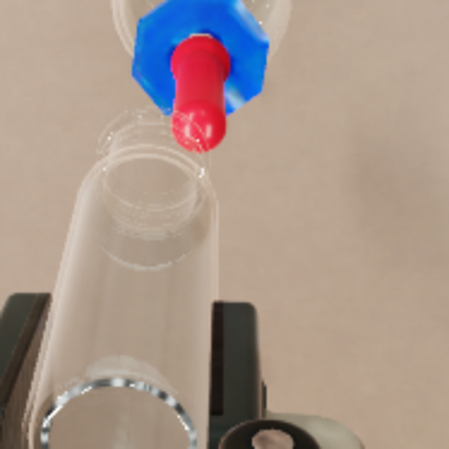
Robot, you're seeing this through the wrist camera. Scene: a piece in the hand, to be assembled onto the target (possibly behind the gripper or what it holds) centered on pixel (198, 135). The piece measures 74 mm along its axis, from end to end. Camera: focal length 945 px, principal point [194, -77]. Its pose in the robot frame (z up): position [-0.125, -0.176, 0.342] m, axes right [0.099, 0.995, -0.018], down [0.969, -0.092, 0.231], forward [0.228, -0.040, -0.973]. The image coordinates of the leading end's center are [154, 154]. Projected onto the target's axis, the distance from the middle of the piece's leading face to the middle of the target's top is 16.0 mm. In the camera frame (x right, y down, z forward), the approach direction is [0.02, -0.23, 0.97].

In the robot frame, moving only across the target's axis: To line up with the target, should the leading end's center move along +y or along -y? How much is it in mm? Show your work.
Move right ≈ 9.3 mm, along [0.17, 0.98, 0.00]
Move to the far side ≈ 2.7 mm, along [0.98, -0.17, 0.00]
y: 9.3 × 0.98 + 2.7 × -0.17 = 8.7 mm
Final answer: 8.7 mm +y
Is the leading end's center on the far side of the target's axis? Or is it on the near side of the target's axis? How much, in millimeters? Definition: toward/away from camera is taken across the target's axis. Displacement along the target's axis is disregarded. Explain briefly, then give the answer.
Leading end at [154, 154], target at [198, 135]
Gap along the axis ≈ 16.0 mm
Pushed straight on, it lands at [158, 120]
Its miss has a component of 11.3 px to the near side
Scale that way ≈ 4.13 px/mm
Offset = 11.3 / 4.13 = 2.7 mm
Final answer: 2.7 mm to the near side
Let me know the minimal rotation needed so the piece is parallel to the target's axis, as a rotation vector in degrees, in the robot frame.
[-1, -5, 0]
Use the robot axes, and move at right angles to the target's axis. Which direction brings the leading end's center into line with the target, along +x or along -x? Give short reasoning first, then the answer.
Move right ≈ 9.3 mm, along [0.17, 0.98, 0.00]
Move to the far side ≈ 2.7 mm, along [0.98, -0.17, 0.00]
x: 9.3 × 0.17 + 2.7 × 0.98 = 4.2 mm
Final answer: +x
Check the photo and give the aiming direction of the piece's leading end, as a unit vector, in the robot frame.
[-0.10, 0.02, -1.00]
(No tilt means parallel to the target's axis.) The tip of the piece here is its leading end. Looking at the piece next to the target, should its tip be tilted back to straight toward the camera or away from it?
Its tip should be tilted back away from the camera.
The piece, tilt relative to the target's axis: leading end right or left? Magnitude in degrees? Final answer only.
0 degrees
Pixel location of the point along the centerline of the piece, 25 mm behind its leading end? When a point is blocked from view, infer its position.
[144, 230]
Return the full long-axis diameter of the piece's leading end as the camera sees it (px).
113
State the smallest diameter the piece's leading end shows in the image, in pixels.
97
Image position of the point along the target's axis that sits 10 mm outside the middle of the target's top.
[198, 156]
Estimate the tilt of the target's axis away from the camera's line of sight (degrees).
26
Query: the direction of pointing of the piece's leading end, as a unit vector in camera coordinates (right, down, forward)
[0.03, -0.32, 0.95]
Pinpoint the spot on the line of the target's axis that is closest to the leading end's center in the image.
[197, 169]
